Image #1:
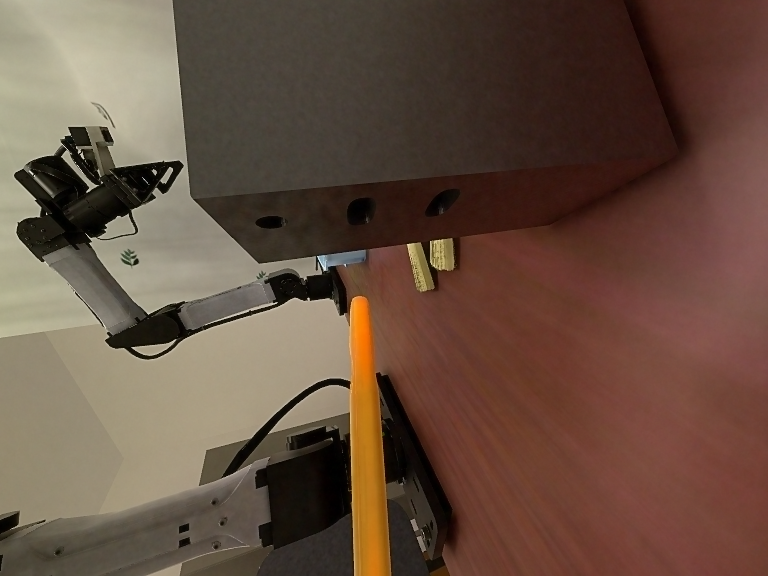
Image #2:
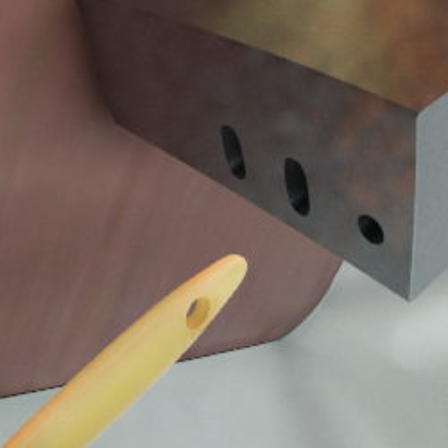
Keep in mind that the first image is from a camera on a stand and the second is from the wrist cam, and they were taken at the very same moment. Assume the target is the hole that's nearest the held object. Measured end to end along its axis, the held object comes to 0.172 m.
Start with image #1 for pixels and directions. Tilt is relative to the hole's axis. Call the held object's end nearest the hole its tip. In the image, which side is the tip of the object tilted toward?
Right
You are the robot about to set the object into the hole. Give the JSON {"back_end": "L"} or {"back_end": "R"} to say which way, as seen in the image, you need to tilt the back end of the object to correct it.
{"back_end": "R"}
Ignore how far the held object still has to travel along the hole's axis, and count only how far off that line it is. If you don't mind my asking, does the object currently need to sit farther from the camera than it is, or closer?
farther
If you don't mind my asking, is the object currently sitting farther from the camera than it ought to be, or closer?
closer
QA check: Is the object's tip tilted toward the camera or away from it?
The tip is tilted 3° away from the camera.
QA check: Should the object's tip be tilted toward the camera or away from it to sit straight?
The tip should be tilted 3° toward the camera.
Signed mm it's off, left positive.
4.2 mm
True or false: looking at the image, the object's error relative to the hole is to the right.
False
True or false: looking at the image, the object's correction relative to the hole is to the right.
True
